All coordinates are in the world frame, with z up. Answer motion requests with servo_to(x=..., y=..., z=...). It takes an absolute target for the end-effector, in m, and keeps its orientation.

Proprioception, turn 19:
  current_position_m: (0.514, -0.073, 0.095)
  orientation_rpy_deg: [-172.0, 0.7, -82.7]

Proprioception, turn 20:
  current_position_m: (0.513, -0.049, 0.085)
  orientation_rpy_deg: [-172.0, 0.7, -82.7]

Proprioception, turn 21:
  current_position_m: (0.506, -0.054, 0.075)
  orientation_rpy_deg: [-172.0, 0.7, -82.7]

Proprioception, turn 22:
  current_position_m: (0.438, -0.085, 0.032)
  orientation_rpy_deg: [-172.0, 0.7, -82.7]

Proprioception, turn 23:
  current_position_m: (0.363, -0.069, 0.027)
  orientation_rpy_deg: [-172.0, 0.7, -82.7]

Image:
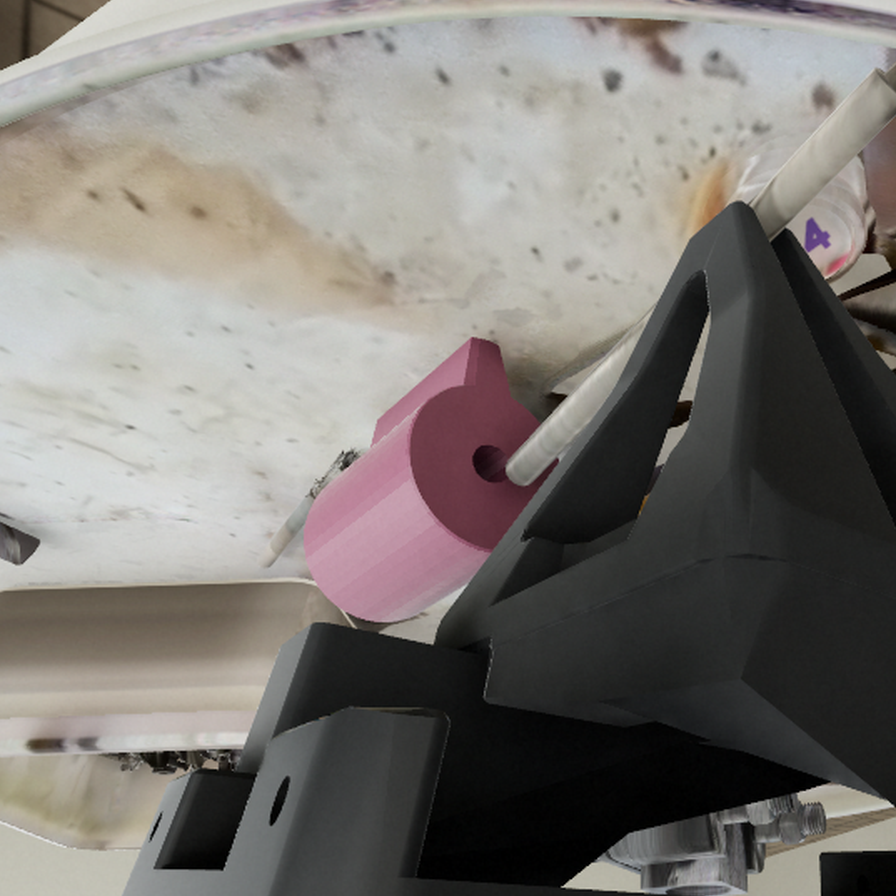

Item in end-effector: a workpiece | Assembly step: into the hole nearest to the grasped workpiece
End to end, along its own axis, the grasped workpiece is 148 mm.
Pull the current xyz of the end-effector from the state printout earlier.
(0.363, -0.069, 0.027)

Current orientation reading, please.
[-172.0, 0.7, -82.7]

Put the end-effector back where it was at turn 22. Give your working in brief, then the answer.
Now at (0.363, -0.069, 0.027)
Move by (0.075, -0.016, 0.005)
x: 0.363 + 0.075 = 0.438
y: -0.069 - 0.016 = -0.085
z: 0.027 + 0.005 = 0.032
Answer: servo_to(x=0.438, y=-0.085, z=0.032)
